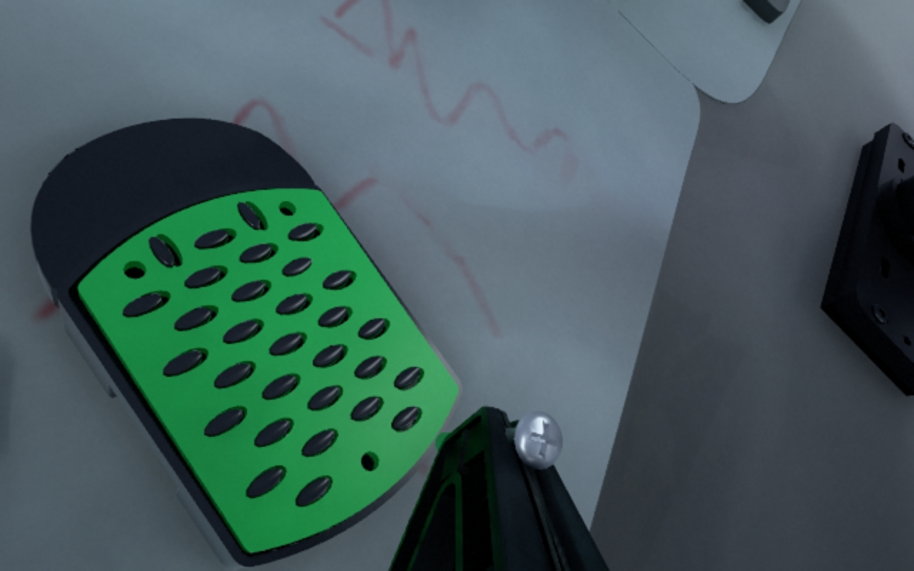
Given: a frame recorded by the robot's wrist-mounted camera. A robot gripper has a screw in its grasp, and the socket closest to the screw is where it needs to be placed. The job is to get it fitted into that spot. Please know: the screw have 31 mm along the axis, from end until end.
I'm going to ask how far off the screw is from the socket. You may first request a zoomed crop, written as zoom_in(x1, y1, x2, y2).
zoom_in(360, 331, 600, 571)
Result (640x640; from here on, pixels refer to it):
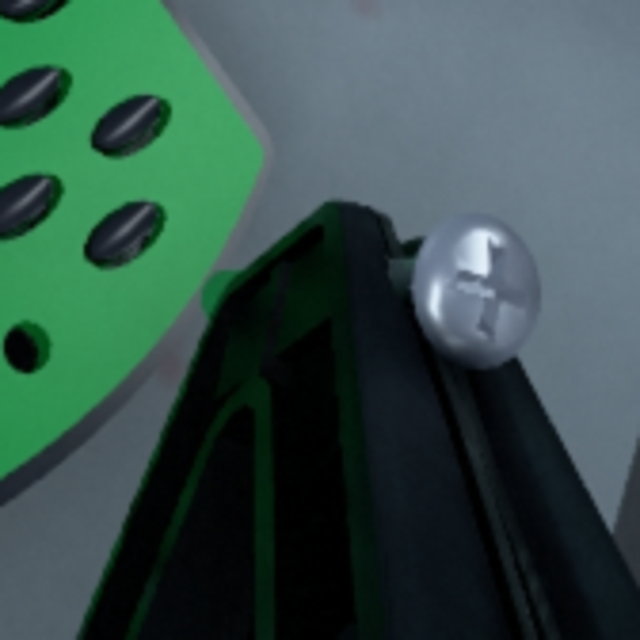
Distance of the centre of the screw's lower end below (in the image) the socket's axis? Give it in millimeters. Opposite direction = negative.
+3.0
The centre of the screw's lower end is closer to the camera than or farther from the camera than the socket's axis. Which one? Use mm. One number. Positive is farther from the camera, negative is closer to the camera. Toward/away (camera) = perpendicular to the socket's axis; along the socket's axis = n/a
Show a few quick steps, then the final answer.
Leading end at (225, 298), socket at (27, 347)
Gap along the axis ≈ 32.7 mm
Pushed straight in, it lands at (56, 373)
Its miss has a component of 17.7 px farther from the camera
Scale that way ≈ 11.29 px/mm
Offset = 17.7 / 11.29 = 1.6 mm
Answer: +1.6
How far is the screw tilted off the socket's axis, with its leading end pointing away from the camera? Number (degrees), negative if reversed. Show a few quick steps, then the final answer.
Leading end at (225, 298)
30 mm back along its center line: (482, 289)
If it were straight, that would be at (472, 189)
The difference has a component of 29.2 px closer to the camera
At about 15.12 px/mm, that's 29.2 / 15.12 = 1.9 mm
Its back end leans asin(1.9 / 30) = 4° that way, so its leading end points farther from the camera
Answer: +4
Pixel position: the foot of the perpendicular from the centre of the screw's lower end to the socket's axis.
(189, 266)
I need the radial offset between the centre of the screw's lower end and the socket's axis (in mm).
3.4 mm
